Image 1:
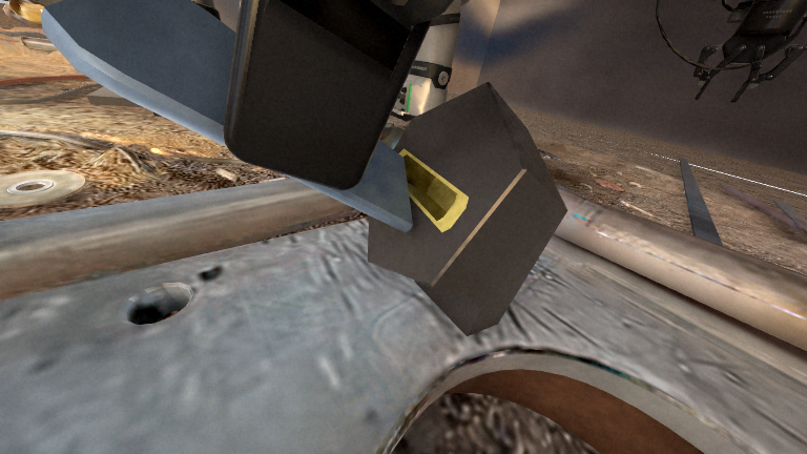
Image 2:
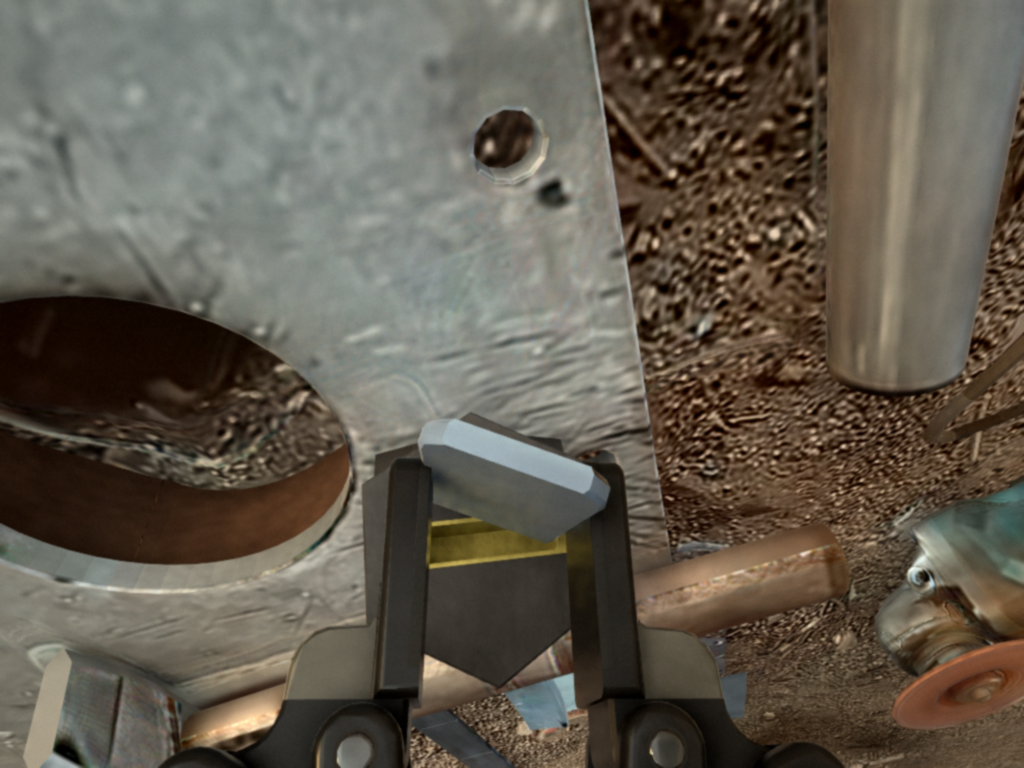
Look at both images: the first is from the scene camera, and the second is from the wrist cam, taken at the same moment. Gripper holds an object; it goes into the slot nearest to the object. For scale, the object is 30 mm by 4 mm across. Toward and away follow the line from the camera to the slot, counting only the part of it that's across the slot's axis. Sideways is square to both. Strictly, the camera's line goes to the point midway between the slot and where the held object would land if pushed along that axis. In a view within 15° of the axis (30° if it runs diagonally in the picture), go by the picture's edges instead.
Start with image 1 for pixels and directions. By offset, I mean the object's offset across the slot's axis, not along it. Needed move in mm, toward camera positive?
3.1 mm
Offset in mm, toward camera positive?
-3.1 mm
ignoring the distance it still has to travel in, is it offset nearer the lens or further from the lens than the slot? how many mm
further from the lens, 3.1 mm
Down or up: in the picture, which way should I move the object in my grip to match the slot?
up
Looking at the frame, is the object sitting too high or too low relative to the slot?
Too low
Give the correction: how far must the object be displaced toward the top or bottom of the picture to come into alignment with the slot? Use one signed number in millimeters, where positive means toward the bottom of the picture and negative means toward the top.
-4.6 mm
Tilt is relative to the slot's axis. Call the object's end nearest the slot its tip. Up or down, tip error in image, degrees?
Down 4°
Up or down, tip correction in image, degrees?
Up 4°
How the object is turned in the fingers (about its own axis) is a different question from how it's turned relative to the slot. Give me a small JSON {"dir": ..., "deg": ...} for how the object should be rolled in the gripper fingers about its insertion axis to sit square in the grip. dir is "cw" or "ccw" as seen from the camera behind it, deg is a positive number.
{"dir": "ccw", "deg": 18}
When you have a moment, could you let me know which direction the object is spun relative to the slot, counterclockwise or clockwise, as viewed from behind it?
Clockwise
